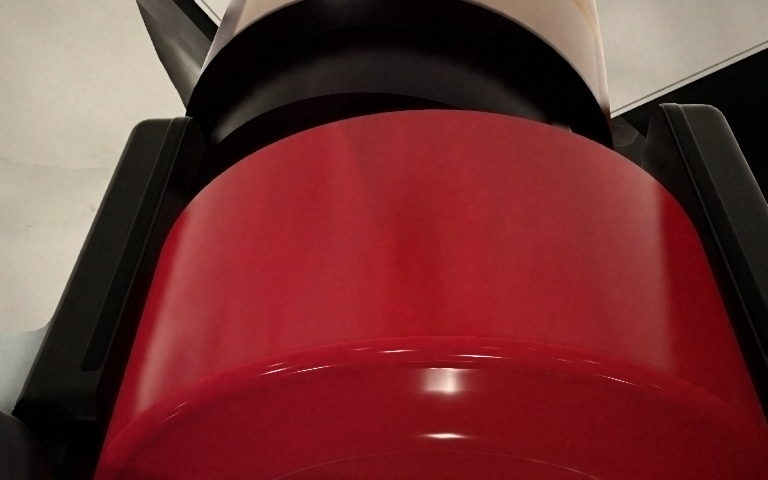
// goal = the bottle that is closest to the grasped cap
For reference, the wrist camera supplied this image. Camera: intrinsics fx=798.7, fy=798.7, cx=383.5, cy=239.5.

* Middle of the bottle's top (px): (383, 258)
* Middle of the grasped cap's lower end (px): (427, 323)
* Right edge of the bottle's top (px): (585, 281)
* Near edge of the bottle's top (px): (397, 91)
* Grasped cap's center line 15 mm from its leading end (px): (431, 471)
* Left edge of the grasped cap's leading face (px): (158, 309)
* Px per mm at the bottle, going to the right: 9.5
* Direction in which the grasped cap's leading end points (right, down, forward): [0.02, -0.72, 0.70]
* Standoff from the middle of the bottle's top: 10 mm
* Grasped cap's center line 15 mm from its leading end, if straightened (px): (414, 471)
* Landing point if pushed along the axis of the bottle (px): (434, 242)
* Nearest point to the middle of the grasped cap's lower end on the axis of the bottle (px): (371, 337)
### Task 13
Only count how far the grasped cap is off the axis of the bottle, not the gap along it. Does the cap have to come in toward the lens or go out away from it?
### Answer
out
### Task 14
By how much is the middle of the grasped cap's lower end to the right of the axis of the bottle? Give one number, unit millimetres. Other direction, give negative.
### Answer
5
